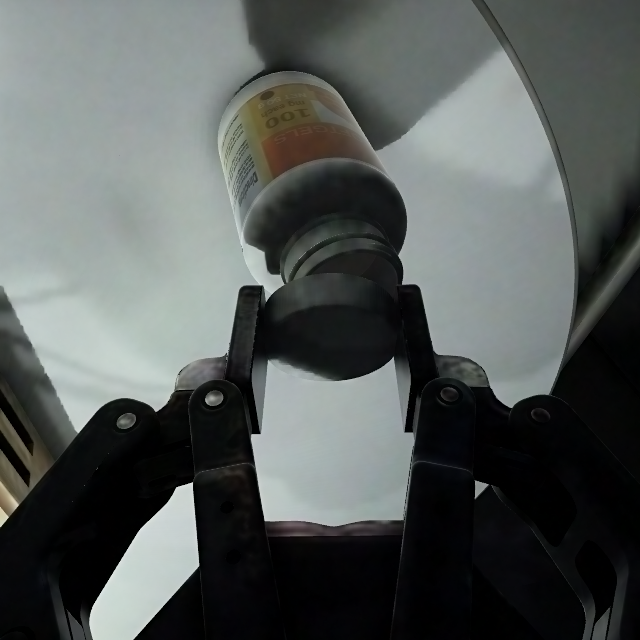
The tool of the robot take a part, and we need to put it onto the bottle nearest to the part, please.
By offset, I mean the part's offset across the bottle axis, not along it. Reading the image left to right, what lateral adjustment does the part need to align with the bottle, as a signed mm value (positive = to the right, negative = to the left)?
+8.0 mm
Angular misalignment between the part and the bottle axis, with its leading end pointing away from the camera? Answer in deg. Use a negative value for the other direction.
-3
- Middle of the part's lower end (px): (329, 316)
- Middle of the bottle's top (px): (349, 293)
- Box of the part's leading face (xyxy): [262, 272, 396, 353]
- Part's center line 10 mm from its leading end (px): (330, 344)
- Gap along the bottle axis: 5.6 mm
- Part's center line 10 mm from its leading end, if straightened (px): (338, 341)
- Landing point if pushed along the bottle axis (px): (325, 304)
